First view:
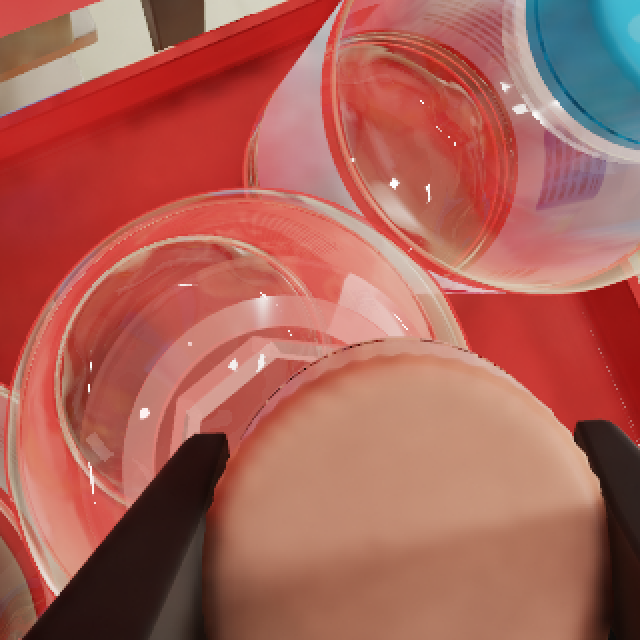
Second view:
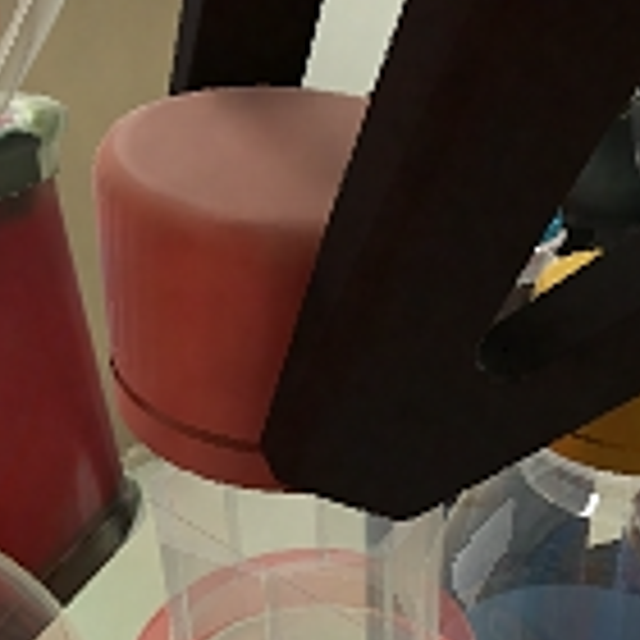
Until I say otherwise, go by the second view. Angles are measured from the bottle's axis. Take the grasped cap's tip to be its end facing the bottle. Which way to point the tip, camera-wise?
Toward the camera.
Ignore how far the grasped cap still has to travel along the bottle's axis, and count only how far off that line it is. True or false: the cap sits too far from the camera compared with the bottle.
True
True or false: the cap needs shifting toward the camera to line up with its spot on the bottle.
True
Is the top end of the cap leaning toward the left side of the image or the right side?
Right side
